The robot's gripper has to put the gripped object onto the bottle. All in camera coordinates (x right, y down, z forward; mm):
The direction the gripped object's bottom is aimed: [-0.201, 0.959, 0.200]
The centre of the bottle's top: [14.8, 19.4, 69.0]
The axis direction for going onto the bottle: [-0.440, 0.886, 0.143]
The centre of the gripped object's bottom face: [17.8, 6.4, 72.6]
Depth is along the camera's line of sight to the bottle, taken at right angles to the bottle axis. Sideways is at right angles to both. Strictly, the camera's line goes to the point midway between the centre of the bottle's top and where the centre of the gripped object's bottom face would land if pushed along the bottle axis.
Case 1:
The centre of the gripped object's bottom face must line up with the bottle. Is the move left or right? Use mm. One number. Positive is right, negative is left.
+4.4
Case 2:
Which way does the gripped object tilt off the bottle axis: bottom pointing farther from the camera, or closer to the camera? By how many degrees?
7.6° farther
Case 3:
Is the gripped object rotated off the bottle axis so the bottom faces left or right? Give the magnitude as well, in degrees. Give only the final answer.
12.7° right
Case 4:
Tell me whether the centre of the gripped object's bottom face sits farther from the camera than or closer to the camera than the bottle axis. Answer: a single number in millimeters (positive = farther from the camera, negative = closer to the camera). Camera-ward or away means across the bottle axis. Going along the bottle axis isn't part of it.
+4.3
